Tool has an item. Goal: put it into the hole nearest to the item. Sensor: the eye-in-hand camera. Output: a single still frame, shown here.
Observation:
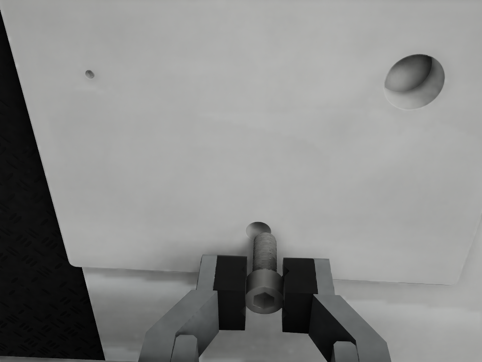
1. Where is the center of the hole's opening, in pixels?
(258, 231)
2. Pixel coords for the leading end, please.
(265, 241)
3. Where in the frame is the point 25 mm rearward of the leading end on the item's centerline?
(264, 293)
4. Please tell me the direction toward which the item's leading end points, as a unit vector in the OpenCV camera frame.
[0.05, -0.57, 0.82]
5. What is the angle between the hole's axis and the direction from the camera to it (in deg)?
40 degrees
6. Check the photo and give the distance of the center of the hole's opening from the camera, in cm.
17.3 cm
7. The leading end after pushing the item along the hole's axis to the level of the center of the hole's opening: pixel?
(265, 238)
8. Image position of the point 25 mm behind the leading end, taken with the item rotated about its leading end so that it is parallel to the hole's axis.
(263, 292)
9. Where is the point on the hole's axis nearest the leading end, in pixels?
(258, 234)
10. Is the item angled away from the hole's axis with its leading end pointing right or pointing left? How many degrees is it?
left, 1 degree
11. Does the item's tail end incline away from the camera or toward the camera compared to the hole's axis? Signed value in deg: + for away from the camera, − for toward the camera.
+1
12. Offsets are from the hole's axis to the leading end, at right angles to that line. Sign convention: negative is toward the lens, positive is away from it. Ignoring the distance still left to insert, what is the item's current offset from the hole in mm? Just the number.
3.0
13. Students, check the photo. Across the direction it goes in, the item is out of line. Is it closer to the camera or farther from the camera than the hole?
Farther
